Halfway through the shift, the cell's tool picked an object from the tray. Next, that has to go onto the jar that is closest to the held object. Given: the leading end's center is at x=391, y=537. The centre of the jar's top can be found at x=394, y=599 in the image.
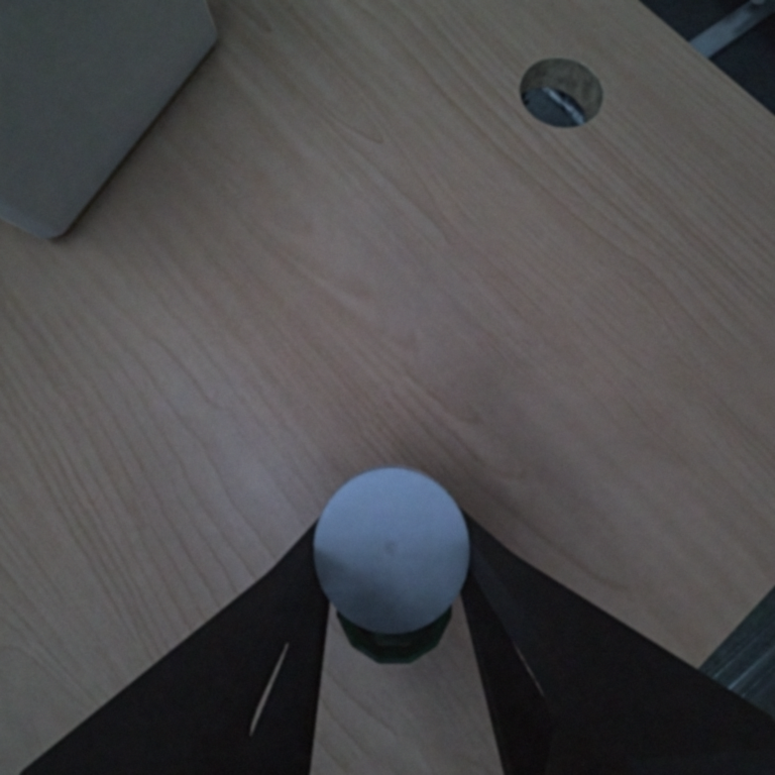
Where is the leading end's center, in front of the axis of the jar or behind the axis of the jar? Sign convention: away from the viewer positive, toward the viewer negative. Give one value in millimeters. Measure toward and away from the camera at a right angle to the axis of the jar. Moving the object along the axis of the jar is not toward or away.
-19.4
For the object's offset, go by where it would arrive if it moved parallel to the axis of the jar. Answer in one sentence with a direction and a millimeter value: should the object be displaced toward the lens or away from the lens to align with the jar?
It should be displaced 19.4 mm away from the lens.
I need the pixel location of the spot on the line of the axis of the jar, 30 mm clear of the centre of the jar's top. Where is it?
x=398, y=669
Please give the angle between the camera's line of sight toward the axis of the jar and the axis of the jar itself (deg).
24
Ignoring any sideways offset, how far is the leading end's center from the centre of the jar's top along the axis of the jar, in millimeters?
7.2 mm
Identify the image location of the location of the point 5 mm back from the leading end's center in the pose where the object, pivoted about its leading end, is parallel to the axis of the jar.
x=391, y=542
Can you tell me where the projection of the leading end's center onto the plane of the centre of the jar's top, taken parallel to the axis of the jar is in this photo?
x=390, y=530
